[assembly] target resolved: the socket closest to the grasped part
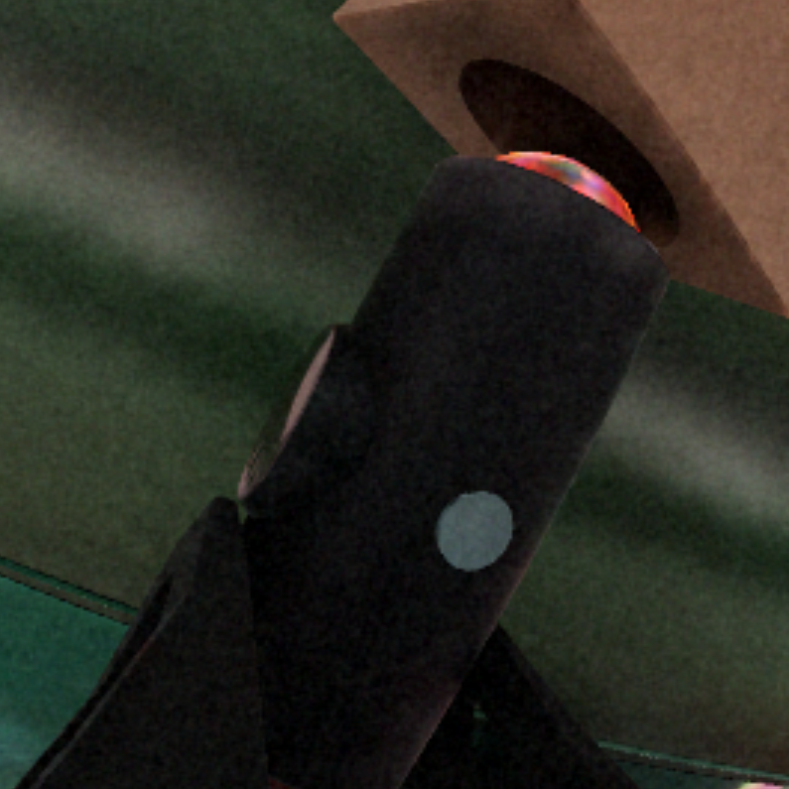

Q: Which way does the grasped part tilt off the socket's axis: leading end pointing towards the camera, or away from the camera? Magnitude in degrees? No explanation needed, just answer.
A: 1 deg away
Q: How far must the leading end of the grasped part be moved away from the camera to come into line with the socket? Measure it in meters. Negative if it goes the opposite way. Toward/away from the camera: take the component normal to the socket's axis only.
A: +0.0038
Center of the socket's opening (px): [566, 157]
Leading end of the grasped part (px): [577, 172]
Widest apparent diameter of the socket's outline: 274 px
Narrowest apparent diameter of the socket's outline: 97 px
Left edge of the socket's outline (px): [459, 74]
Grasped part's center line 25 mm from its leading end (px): [514, 299]
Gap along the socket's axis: 0.0022 m
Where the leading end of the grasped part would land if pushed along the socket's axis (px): [585, 162]
